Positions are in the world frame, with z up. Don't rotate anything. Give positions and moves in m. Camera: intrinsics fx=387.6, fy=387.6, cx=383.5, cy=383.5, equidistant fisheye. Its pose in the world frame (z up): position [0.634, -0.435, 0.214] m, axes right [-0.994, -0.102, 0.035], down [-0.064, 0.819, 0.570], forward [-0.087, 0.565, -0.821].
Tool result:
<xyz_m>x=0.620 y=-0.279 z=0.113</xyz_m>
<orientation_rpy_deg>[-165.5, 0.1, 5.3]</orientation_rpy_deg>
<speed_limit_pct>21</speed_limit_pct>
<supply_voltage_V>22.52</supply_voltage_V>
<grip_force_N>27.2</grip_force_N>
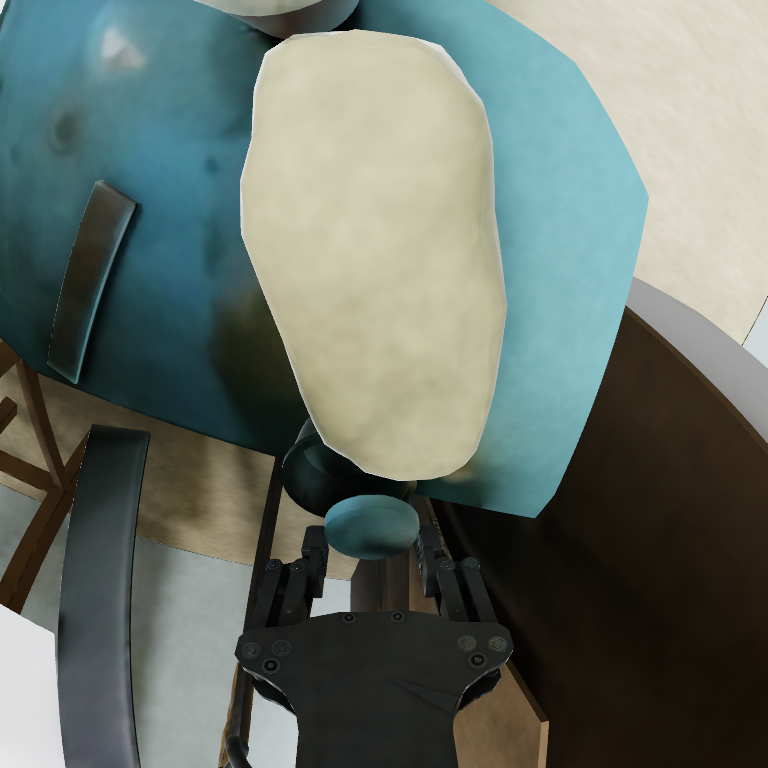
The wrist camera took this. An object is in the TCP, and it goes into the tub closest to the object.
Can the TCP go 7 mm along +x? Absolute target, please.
x=0.627 y=-0.279 z=0.113
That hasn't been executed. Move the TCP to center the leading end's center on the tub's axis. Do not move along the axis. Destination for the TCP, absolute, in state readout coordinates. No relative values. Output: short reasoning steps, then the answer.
Now at x=0.620 y=-0.279 z=0.113
Move by x=0.011 y=0.005 z=0.000
x: 0.620 + 0.011 = 0.631
y: -0.279 + 0.005 = -0.274
z: 0.113 + 0.000 = 0.113
=> x=0.631 y=-0.274 z=0.113
